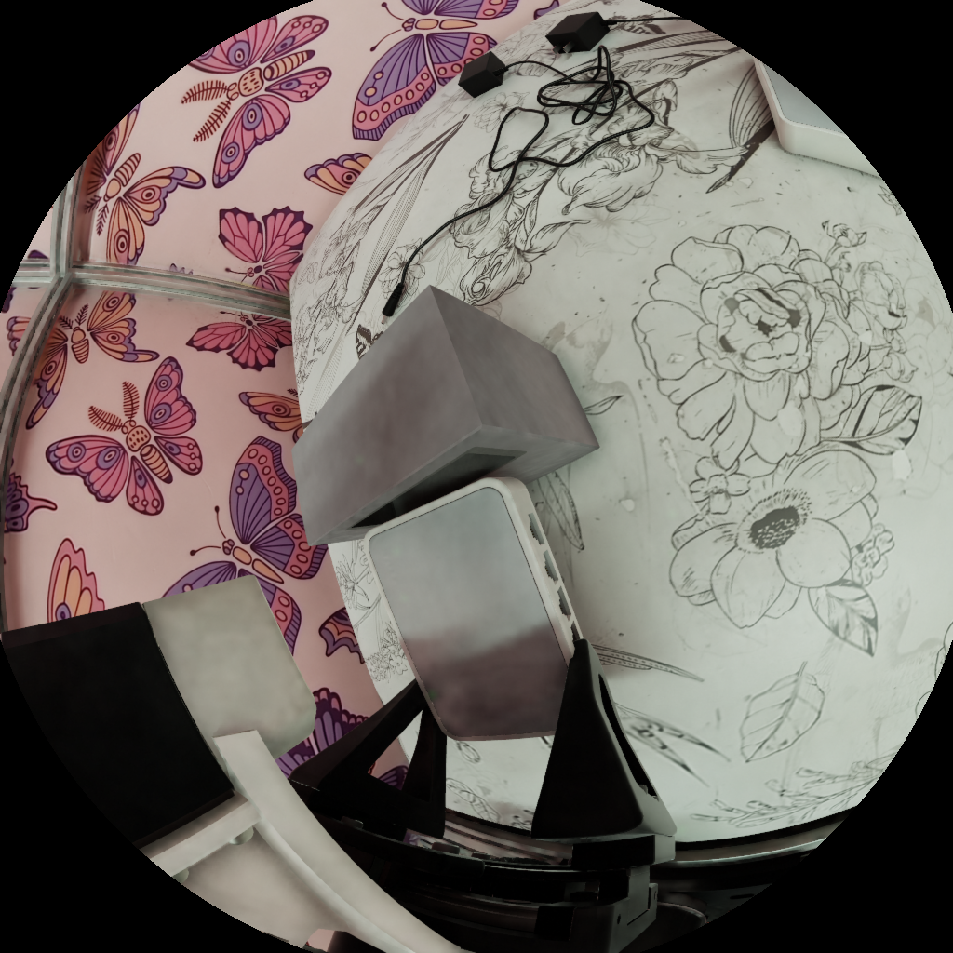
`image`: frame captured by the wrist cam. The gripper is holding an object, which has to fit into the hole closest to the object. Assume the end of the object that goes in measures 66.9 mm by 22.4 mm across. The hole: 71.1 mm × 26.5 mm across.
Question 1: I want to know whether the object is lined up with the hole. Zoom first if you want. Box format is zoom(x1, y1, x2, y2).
zoom(110, 410, 650, 950)
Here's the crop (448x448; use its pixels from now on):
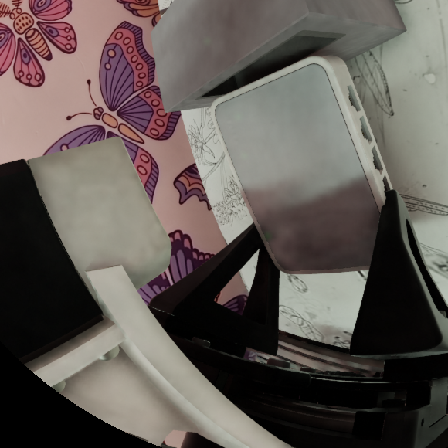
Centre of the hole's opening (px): (261, 71)
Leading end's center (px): (269, 78)
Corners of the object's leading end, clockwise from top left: (210, 101), (317, 52), (334, 52), (236, 95)
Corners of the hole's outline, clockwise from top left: (199, 97), (296, 35), (338, 38), (240, 92)
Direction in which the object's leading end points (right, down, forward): [-0.35, -0.92, 0.16]
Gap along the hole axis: 3.1 mm
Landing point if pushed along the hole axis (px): (267, 71)

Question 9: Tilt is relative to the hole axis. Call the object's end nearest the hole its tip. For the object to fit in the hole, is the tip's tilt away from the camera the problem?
No

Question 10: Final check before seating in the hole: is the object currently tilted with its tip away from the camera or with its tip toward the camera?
It is tilted with its tip 5° toward the camera.

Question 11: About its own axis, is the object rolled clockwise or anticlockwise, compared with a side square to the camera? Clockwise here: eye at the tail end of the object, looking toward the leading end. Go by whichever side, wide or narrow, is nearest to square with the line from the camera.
Anticlockwise

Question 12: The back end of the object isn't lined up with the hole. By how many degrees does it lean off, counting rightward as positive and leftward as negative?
+3°

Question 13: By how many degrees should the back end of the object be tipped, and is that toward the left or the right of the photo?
3°, toward the left.

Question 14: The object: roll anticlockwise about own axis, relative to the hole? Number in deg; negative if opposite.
-14

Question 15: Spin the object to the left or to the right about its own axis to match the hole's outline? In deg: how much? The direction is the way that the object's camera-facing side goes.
Left, 14°
